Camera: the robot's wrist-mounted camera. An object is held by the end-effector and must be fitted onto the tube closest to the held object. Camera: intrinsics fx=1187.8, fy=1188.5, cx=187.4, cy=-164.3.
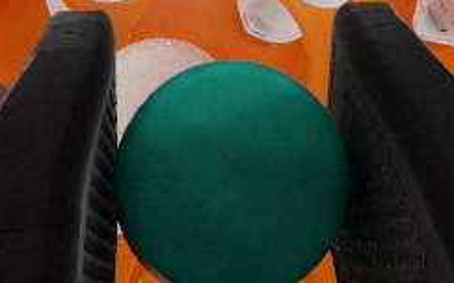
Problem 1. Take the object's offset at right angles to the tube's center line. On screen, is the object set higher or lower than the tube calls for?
lower

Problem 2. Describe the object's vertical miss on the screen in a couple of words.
Too far down

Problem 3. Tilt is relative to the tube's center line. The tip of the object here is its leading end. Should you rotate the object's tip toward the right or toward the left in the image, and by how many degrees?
Toward the left, 8°

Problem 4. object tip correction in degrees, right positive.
-8

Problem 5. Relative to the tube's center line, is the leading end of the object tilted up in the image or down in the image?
up

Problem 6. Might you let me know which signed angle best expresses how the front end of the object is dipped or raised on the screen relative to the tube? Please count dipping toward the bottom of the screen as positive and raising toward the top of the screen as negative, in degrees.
-3°

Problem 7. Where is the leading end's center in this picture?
(227, 182)

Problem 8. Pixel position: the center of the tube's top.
(163, 117)

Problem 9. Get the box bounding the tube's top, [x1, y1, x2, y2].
[82, 39, 240, 202]

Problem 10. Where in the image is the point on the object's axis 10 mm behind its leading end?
(233, 177)

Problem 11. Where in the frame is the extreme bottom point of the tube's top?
(162, 202)

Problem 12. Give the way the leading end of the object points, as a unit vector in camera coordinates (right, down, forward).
[-0.02, 0.32, 0.95]

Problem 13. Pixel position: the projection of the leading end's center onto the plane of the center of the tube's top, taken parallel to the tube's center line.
(208, 191)
